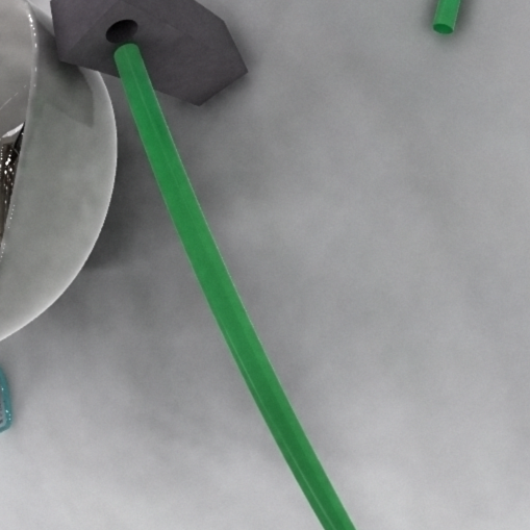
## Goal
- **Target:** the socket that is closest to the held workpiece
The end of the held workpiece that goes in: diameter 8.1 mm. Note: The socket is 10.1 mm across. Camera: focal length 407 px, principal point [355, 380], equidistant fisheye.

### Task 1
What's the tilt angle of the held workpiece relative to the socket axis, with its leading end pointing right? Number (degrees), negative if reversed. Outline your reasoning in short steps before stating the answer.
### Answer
Leading end at [126, 52]
50 mm back along its center line: [169, 169]
If it were straight, that would be at [167, 172]
The difference has a component of 2.0 px right
At about 3.67 px/mm, that's 2.0 / 3.67 = 0.5 mm
Its back end leans asin(0.5 / 50) = 1° that way, so its leading end points left
Answer: -1
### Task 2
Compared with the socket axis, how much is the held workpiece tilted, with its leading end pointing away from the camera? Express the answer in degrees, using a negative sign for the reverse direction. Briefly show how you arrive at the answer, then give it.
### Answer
If it were straight, the held workpiece would be seen about 46° from end-on
It's seen about 45° from end-on
Its back end leans 46 - 45 = 1° towards the camera, so its leading end points away from the camera
Answer: 1
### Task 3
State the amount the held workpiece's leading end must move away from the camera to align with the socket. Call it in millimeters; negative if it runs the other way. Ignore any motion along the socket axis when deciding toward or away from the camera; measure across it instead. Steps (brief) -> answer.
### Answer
Leading end at [126, 52], socket at [121, 31]
Gap along the axis ≈ 2.1 mm
Pushed straight in, it lands at [125, 48]
Its miss has a component of 17.2 px away from the camera
Scale that way ≈ 1.99 px/mm
Offset = 17.2 / 1.99 = 8.6 mm
Answer: -8.6
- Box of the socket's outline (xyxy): [105, 19, 137, 43]
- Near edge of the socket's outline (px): [118, 21]
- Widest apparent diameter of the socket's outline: 34 px
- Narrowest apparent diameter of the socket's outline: 21 px
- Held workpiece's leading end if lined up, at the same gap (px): [123, 35]
